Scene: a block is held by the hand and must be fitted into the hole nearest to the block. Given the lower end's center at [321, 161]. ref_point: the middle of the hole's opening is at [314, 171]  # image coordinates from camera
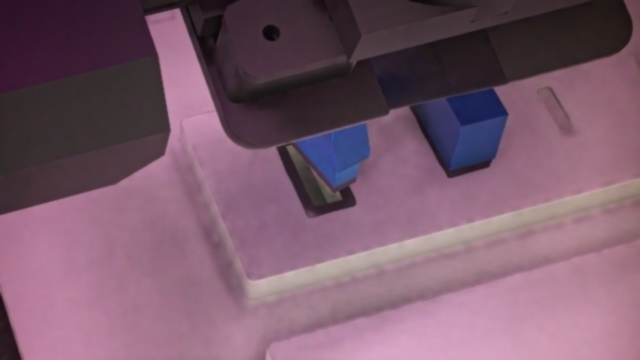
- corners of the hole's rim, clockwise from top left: [284, 144], [314, 136], [344, 199], [314, 207]
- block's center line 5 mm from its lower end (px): [323, 147]
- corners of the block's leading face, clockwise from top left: [287, 140], [310, 129], [356, 181], [333, 193]
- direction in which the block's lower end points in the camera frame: [-0.09, 0.61, 0.79]
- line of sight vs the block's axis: 39°
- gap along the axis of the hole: 1.5 mm
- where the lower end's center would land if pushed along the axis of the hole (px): [321, 165]
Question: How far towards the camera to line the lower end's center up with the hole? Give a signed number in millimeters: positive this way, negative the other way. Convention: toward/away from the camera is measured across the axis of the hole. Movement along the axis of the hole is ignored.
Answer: 2.2
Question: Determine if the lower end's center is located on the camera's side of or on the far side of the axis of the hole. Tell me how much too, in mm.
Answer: far side, 2.2 mm
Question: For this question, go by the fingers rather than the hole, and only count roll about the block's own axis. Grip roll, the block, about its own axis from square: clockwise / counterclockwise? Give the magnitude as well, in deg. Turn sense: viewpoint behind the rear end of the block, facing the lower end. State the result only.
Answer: counterclockwise, 13°
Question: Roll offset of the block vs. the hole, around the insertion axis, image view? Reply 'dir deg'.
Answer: ccw 15
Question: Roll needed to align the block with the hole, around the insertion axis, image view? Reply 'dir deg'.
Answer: cw 15
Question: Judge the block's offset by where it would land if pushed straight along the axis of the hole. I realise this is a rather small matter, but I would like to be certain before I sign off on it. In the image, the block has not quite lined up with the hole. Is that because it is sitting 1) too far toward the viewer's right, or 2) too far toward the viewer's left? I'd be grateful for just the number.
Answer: 1
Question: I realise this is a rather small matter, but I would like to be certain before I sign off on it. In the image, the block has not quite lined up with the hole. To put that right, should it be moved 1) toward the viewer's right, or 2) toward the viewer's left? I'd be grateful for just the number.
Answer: 2
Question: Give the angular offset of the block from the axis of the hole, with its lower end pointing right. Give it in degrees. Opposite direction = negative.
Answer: 0
